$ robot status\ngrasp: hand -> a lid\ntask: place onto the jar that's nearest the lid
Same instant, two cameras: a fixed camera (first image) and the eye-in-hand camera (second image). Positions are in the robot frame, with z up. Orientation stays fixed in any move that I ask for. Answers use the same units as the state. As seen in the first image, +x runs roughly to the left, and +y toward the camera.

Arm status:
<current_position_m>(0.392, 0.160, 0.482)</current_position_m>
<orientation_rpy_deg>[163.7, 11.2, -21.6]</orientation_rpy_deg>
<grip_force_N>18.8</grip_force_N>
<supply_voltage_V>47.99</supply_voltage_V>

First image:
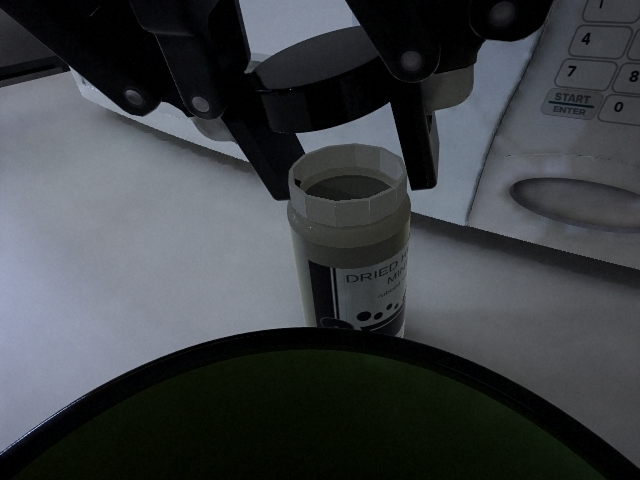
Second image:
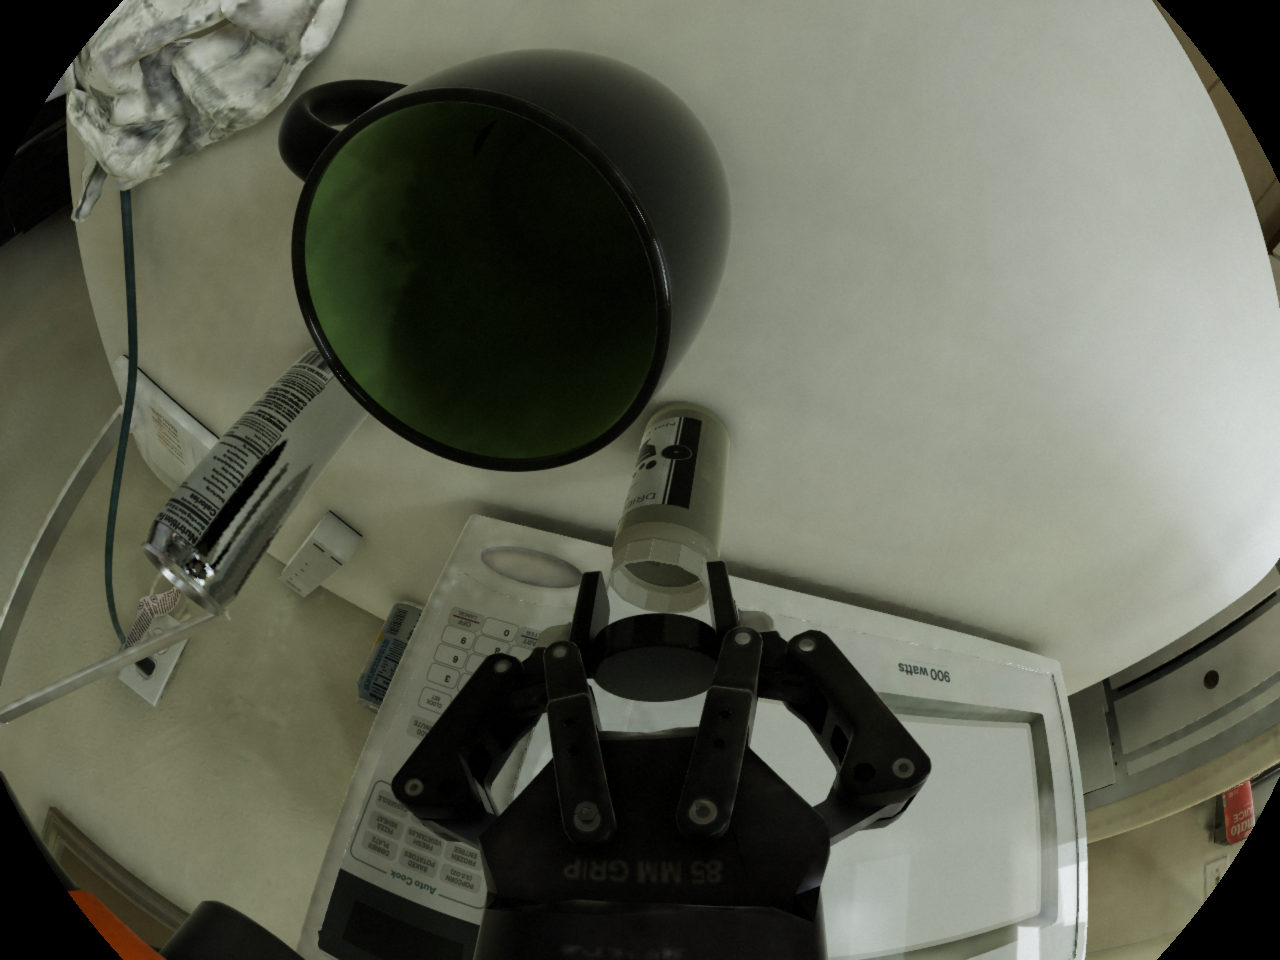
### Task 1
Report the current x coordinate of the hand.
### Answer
0.392 m
